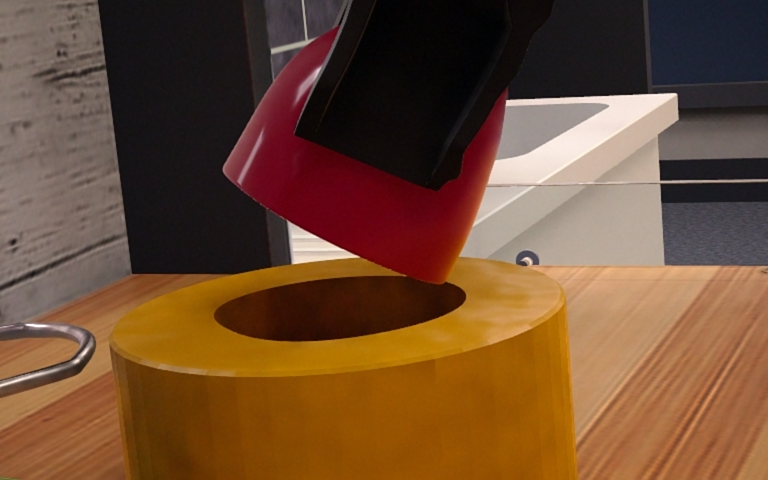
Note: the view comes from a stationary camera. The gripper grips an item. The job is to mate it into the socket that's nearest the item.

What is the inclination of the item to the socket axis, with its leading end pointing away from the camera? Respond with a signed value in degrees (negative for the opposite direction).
-3

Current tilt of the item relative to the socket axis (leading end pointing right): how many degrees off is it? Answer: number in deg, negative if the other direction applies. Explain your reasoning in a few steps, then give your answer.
Leading end at (331, 225)
10 mm back along its center line: (357, 172)
If it were straight, that would be at (325, 166)
The difference has a component of 31.9 px right
At about 6.03 px/mm, that's 31.9 / 6.03 = 5.3 mm
Its top leans asin(5.3 / 10) = 32° that way, so its leading end points left
Answer: -32

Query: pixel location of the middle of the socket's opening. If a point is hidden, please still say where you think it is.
(337, 305)

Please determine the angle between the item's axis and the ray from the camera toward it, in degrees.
83

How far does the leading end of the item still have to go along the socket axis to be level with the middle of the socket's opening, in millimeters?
13.7 mm

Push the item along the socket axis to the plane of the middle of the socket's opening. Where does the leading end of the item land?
(338, 305)
